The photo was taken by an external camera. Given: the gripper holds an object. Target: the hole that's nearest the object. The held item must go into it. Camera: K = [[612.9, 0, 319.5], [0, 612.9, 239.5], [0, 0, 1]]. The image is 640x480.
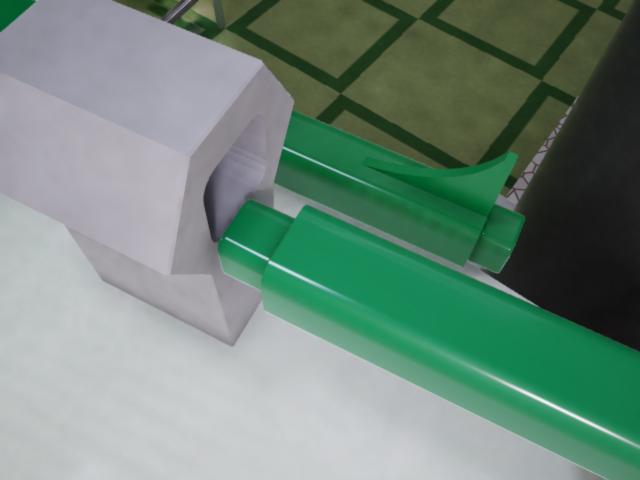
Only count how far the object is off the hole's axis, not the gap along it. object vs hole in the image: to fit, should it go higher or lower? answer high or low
high
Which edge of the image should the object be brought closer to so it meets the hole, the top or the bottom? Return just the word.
top
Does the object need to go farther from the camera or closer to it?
Closer to the camera, by 8.3 mm.
